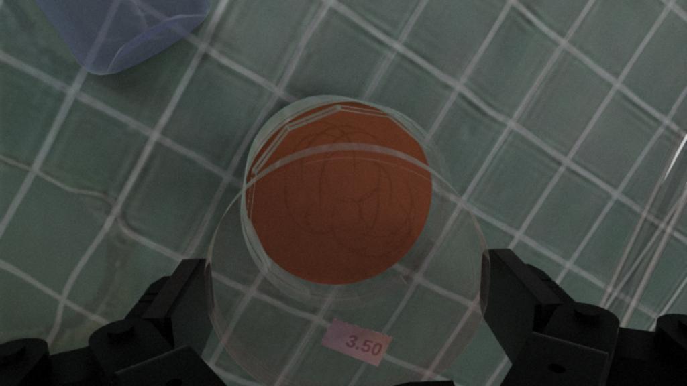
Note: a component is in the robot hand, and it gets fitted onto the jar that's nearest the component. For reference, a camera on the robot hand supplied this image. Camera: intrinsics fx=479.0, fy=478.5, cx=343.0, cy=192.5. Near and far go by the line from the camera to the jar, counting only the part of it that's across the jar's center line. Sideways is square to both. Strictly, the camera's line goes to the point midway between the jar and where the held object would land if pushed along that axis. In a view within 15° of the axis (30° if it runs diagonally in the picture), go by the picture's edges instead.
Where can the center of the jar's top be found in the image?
(350, 211)

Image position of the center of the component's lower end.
(347, 274)

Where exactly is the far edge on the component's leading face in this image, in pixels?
(403, 372)

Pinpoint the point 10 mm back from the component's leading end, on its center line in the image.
(349, 291)

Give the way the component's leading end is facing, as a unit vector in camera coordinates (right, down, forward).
[-0.04, -0.31, 0.95]

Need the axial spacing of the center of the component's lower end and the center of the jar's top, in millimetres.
29

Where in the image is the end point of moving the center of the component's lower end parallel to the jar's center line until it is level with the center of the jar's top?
(332, 242)

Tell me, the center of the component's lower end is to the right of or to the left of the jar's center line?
Left

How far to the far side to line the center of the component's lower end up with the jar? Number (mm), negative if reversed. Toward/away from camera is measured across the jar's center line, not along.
-7

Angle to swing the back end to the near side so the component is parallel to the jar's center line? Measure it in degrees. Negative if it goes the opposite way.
0

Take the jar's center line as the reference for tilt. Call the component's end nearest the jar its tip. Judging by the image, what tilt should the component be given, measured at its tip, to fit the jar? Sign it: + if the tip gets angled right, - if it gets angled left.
-9°

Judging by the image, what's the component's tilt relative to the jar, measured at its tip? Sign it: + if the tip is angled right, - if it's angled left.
9°

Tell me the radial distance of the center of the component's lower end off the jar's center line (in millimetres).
13
